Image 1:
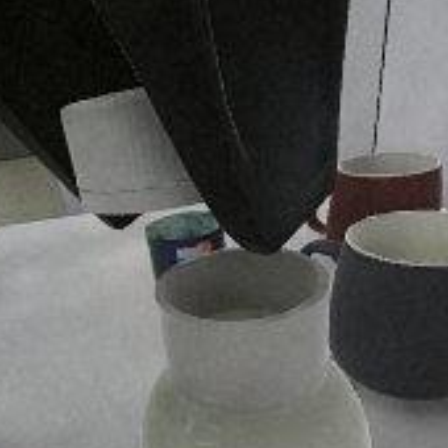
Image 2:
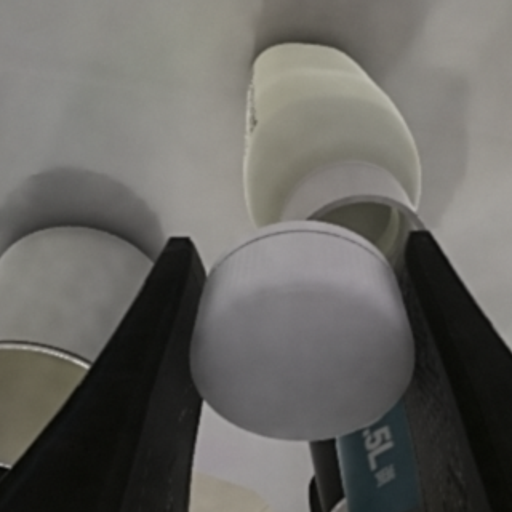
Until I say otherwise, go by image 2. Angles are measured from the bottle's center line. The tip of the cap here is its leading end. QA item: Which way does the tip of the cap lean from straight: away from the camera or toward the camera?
The tip leans 2° away from the camera.
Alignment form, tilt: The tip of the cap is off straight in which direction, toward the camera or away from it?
The tip is off straight by 2° away from the camera.
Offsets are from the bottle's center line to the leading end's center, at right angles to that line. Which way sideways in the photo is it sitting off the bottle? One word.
left
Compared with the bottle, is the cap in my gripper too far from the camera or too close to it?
It's too close to the camera.
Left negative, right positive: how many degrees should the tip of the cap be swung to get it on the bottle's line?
-4°
